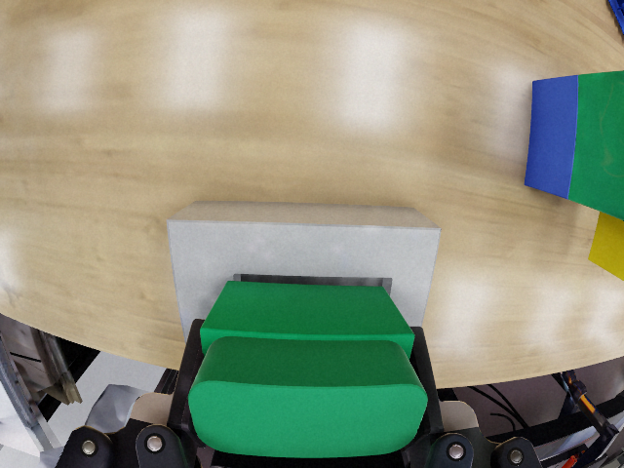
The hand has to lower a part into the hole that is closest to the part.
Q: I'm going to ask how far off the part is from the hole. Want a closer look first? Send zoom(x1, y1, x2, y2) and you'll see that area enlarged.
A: zoom(120, 148, 440, 468)
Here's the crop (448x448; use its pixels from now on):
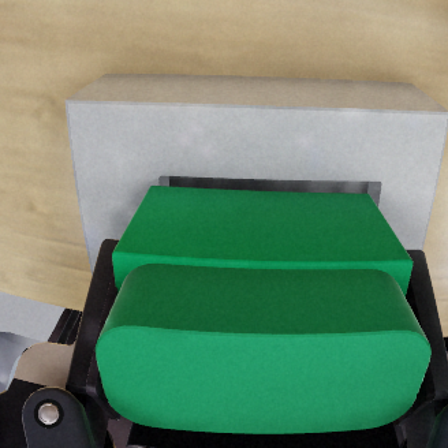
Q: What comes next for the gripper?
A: Swing the part's tail end 5° farther from the camera, pivoting on its leading end. Shift the part 3.3 mm right. Then push it straight in.
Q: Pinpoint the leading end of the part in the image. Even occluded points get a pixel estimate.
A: [258, 239]
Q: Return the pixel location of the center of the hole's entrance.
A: [269, 229]
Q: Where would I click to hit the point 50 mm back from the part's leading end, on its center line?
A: [263, 360]
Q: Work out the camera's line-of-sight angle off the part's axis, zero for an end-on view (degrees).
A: 29°
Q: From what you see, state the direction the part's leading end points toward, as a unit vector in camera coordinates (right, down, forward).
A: [-0.04, -0.23, 0.97]
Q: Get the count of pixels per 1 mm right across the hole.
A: 3.3
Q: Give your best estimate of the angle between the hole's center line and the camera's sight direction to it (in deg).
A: 33°
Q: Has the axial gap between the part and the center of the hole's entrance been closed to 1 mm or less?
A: No
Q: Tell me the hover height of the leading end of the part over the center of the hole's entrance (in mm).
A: 6.5 mm
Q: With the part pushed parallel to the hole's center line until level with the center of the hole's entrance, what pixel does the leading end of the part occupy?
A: [258, 227]
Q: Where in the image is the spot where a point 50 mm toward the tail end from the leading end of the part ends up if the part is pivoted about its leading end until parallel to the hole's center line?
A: [257, 375]
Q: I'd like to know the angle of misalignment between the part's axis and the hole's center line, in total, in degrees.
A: 5°
